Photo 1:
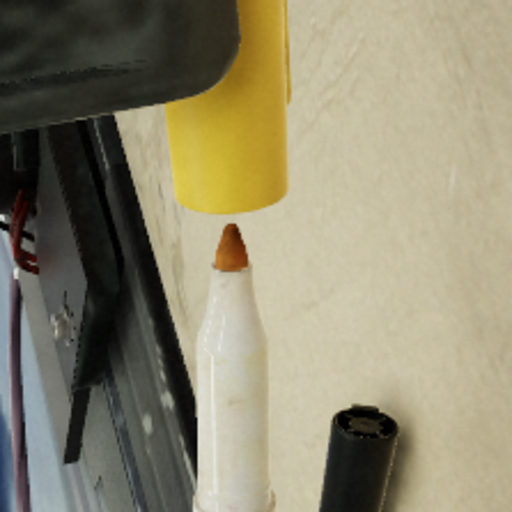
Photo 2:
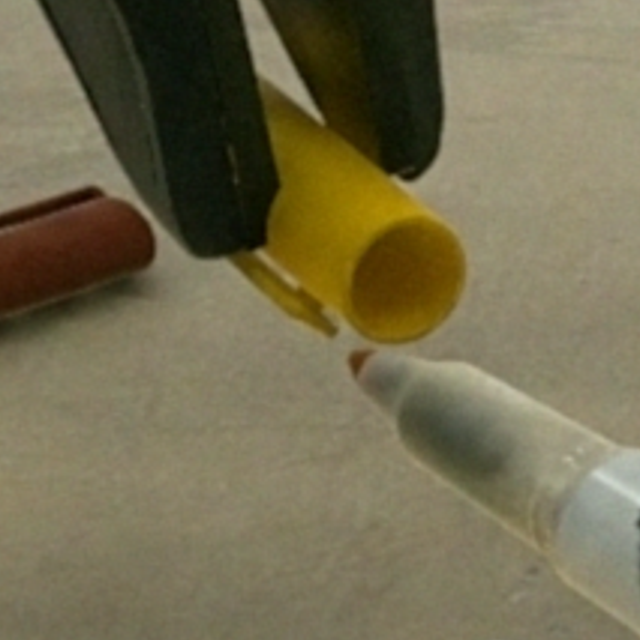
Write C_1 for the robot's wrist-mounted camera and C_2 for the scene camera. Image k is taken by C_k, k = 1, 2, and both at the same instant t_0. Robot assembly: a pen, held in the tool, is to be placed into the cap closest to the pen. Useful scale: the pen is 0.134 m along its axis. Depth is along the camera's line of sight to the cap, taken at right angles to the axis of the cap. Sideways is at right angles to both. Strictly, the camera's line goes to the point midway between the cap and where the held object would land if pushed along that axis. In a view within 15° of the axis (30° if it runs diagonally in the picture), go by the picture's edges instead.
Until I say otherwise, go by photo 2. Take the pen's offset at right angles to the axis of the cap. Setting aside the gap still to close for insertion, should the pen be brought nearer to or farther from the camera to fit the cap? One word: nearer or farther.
farther

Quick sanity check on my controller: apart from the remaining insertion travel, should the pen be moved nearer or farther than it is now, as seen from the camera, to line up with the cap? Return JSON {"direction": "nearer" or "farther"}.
{"direction": "farther"}

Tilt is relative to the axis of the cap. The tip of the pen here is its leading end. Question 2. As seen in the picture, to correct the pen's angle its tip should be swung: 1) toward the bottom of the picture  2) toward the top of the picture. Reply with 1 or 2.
2

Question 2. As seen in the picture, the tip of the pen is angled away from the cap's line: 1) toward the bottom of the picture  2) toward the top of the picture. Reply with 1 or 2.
1

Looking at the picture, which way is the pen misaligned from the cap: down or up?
Down

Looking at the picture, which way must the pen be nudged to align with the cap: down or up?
Up
